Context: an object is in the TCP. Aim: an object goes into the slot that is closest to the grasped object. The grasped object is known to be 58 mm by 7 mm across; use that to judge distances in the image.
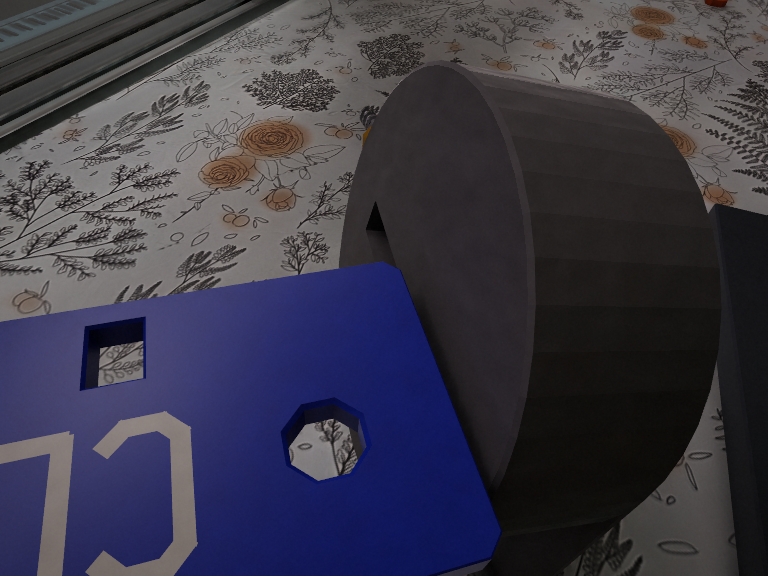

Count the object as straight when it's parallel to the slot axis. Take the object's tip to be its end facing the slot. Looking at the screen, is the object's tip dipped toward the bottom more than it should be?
No

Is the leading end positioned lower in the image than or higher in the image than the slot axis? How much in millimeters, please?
lower, 17.9 mm

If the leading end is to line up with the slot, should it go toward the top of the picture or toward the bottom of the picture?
up

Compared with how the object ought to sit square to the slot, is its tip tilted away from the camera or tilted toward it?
Toward it

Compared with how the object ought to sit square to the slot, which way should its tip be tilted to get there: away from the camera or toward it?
Away from the camera

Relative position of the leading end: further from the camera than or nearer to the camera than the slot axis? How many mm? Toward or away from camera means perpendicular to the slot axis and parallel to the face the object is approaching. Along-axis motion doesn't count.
nearer, 30.6 mm

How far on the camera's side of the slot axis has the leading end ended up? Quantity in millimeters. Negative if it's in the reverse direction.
30.6

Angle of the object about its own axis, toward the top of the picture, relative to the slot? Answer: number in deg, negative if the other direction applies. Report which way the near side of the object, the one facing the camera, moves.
-1

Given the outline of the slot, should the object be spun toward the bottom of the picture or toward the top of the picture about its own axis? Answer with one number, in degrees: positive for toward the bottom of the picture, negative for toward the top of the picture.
-1

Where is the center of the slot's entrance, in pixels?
(395, 300)

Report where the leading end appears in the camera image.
(440, 388)

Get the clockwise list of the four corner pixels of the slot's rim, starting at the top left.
(375, 200), (439, 402), (421, 428), (365, 229)

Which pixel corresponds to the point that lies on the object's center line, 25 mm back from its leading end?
(301, 418)

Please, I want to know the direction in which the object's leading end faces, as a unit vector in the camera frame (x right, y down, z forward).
[0.96, -0.16, 0.22]

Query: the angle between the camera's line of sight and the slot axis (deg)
68 degrees

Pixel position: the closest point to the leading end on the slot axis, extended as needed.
(381, 300)

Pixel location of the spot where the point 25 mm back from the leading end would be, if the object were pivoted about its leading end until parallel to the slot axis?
(302, 393)

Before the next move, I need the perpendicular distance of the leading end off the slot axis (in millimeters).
35.4 mm
